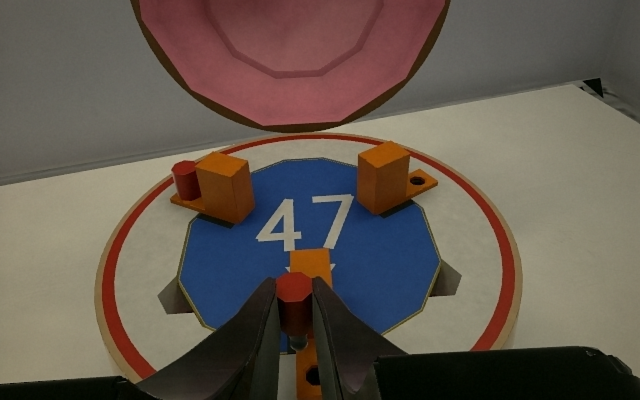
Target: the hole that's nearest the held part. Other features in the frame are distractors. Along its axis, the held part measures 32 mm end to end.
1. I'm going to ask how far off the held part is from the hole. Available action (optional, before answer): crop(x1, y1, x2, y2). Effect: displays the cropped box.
crop(230, 270, 360, 400)
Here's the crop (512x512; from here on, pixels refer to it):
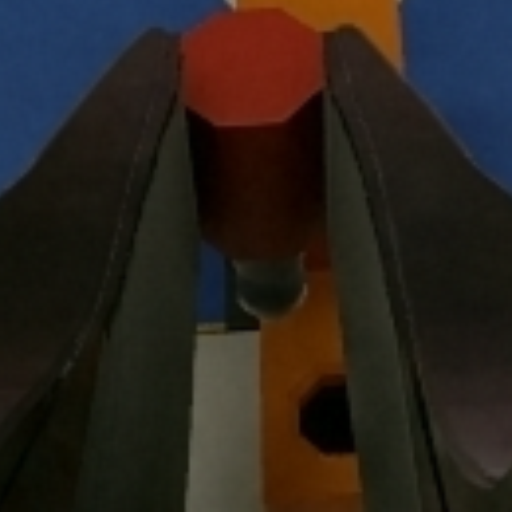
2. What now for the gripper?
Shift the held part 5.0 mm right and 6.2 mm toward the camera. Then push it straight in.
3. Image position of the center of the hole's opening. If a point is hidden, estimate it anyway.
(341, 409)
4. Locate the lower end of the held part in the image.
(274, 312)
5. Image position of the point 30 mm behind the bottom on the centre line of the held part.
(249, 77)
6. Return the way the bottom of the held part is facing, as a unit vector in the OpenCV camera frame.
[0.04, 0.79, 0.61]
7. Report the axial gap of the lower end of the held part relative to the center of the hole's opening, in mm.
5.8 mm
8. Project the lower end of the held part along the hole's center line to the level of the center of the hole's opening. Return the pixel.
(278, 350)
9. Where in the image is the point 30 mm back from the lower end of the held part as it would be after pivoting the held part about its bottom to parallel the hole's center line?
(251, 83)
